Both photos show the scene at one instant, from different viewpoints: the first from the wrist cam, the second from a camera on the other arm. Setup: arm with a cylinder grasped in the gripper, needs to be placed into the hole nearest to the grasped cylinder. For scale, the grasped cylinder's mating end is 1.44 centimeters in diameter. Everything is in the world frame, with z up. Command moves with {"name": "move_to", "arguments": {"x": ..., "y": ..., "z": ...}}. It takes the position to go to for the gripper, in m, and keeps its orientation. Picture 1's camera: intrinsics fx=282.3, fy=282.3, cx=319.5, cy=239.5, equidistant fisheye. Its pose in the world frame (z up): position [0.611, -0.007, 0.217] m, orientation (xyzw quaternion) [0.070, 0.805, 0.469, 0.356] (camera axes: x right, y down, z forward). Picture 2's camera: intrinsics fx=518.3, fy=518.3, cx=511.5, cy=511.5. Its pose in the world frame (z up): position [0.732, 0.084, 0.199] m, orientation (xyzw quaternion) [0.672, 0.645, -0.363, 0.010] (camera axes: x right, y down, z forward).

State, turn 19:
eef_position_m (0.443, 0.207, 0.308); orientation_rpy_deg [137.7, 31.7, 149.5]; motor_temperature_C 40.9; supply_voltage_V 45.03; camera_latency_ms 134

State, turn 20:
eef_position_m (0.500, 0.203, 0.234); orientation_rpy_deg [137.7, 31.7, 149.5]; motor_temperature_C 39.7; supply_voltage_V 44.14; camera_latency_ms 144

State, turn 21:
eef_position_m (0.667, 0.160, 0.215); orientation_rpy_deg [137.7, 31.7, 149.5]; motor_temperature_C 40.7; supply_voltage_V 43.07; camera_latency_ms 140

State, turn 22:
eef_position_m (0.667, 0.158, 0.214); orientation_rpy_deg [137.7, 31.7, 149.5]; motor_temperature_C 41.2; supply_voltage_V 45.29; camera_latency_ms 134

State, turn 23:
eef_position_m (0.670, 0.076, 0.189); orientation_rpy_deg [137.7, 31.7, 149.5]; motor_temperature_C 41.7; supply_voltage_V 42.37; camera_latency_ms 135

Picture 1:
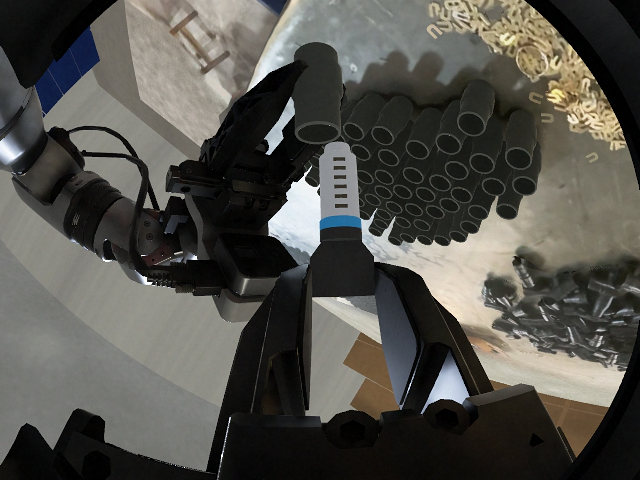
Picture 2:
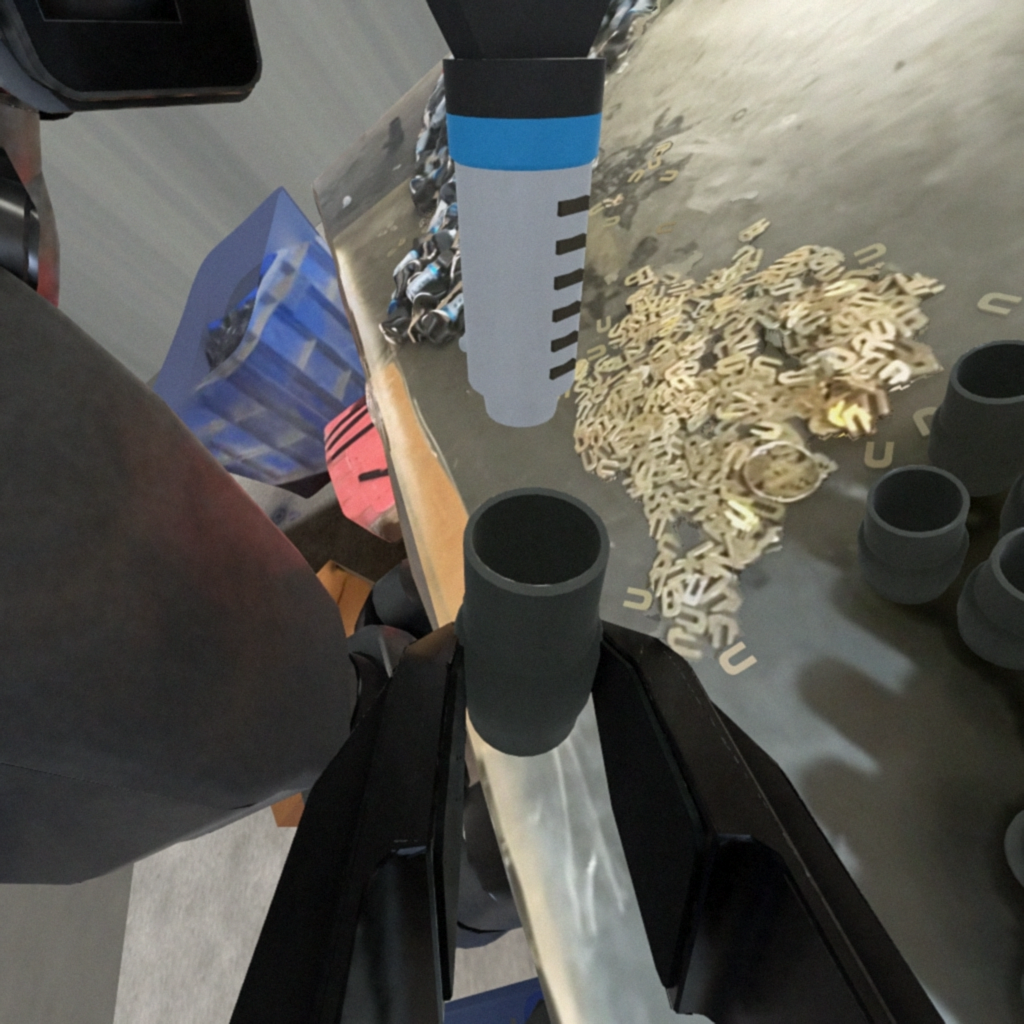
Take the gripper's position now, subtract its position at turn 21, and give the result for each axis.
(0.003, -0.084, -0.026)
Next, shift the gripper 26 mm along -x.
{"name": "move_to", "arguments": {"x": 0.644, "y": 0.076, "z": 0.189}}
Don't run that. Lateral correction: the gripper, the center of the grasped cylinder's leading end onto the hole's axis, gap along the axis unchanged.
{"name": "move_to", "arguments": {"x": 0.682, "y": 0.081, "z": 0.191}}
